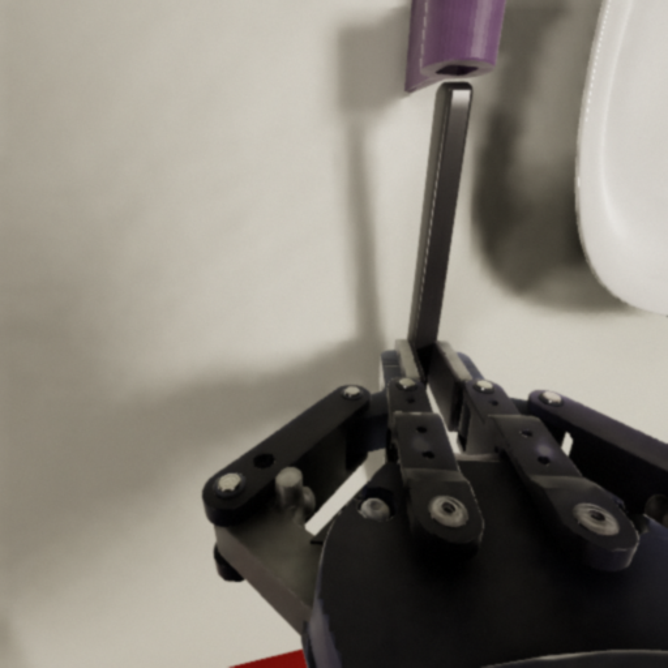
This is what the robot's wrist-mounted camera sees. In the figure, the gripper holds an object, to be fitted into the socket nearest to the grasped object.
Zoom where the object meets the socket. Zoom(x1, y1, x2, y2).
zoom(370, 50, 570, 250)
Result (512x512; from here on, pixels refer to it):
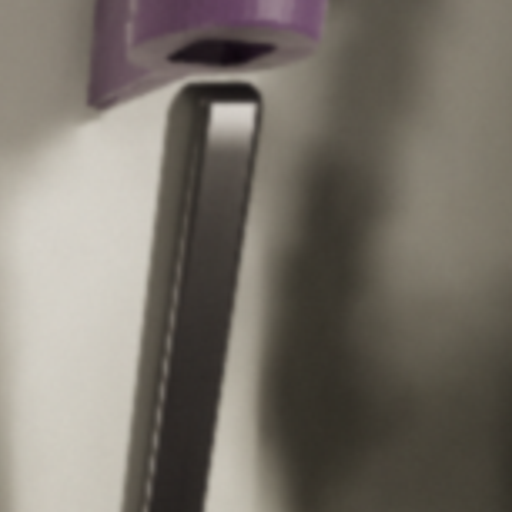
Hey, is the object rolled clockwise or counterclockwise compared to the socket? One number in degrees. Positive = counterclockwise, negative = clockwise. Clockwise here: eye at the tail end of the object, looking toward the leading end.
2
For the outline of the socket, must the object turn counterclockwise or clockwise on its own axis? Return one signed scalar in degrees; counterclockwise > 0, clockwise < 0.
-2
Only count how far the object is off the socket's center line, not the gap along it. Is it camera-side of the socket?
Yes.
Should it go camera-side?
No.
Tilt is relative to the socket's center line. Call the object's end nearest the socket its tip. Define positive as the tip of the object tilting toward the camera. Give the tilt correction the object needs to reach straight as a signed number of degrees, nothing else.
-8
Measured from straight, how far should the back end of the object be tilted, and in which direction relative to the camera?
8°, toward the camera
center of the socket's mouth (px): (220, 53)
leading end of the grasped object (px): (218, 81)
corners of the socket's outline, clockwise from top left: (159, 60), (203, 37), (285, 45), (236, 67)
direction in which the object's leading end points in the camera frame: [-0.01, -0.85, -0.52]
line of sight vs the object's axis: 87°
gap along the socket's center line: 3.4 mm
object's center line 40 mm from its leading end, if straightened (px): (173, 429)
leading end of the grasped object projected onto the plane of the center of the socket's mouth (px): (222, 47)
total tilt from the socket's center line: 8°
